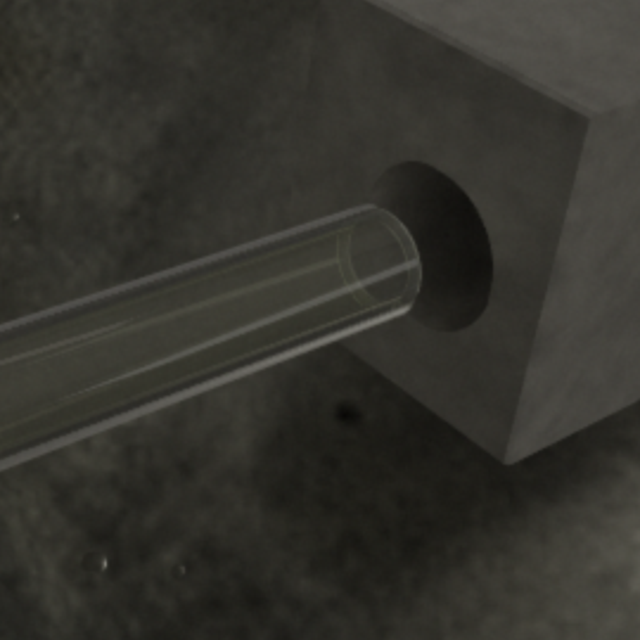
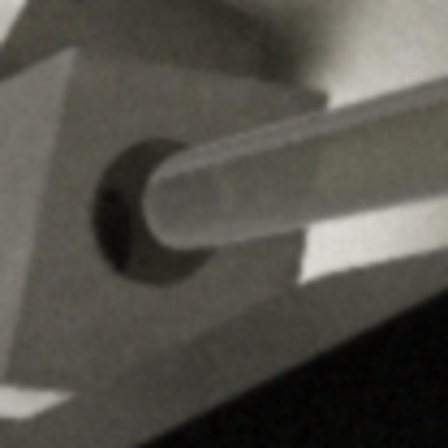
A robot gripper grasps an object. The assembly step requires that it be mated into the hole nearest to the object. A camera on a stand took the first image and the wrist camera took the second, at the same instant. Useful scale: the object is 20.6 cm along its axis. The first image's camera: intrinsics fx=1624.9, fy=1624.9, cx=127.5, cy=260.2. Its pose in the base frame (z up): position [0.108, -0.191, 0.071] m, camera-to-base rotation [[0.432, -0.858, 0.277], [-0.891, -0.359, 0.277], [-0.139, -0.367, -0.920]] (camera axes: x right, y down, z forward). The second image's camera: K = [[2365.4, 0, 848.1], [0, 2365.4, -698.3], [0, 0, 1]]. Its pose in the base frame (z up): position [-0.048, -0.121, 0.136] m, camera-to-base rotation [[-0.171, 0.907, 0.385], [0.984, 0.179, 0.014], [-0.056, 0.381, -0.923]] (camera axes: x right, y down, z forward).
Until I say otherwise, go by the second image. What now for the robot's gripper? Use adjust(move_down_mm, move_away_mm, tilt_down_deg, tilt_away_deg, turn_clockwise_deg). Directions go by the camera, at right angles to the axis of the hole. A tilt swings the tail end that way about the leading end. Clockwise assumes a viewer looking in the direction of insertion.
adjust(0.2, -1.8, -1, 0, 0)
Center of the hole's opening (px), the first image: (427, 247)
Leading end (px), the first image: (381, 259)
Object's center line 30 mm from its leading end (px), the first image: (109, 357)
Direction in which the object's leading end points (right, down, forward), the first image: [0.80, -0.26, 0.54]
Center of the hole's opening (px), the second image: (159, 211)
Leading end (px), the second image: (186, 201)
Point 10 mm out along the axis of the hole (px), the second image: (191, 201)
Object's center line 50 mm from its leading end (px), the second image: (368, 155)
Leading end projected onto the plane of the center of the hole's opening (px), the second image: (174, 205)
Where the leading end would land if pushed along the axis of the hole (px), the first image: (413, 247)
